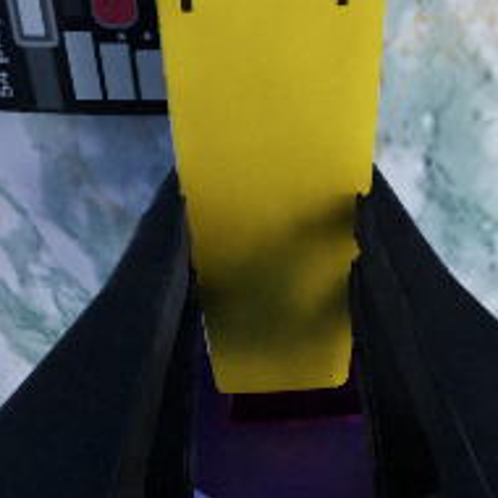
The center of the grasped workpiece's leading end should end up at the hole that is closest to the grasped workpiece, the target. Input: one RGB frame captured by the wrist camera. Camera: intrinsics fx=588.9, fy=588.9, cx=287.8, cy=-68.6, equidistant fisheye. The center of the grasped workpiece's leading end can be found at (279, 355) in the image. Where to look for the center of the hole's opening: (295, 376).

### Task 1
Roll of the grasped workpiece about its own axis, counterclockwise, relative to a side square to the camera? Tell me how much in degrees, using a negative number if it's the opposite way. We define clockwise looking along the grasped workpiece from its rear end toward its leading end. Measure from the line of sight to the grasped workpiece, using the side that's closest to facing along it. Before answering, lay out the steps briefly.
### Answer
Across its leading end, its midline runs from (217, 357) to (339, 349)
Square to the camera, that would run from (217, 355) to (340, 352)
So it's rolled about 3° counterclockwise
So: 3

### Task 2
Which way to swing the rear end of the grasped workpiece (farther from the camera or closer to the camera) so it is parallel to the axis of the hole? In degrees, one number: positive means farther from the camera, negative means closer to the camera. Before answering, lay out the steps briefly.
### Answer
Leading end at (279, 355)
50 mm back along its center line: (274, 217)
If it were straight, that would be at (273, 213)
The difference has a component of 3.4 px closer to the camera
At about 3.77 px/mm, that's 3.4 / 3.77 = 0.9 mm
Its rear end leans asin(0.9 / 50) = 1° that way, so its leading end points farther from the camera
So: 1

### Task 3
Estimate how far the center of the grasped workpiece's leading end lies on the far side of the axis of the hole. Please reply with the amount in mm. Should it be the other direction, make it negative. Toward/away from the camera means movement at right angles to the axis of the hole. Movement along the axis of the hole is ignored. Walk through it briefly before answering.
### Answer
Leading end at (279, 355), hole at (295, 376)
Gap along the axis ≈ 6.1 mm
Pushed straight in, it lands at (279, 367)
Its miss has a component of 9.7 px farther from the camera
Scale that way ≈ 3.31 px/mm
Offset = 9.7 / 3.31 = 2.9 mm
So: 2.9

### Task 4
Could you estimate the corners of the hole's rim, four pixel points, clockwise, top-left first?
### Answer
(227, 339), (354, 331), (370, 412), (228, 422)

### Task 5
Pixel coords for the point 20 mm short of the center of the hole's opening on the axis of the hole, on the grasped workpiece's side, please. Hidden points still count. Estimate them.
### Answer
(295, 333)
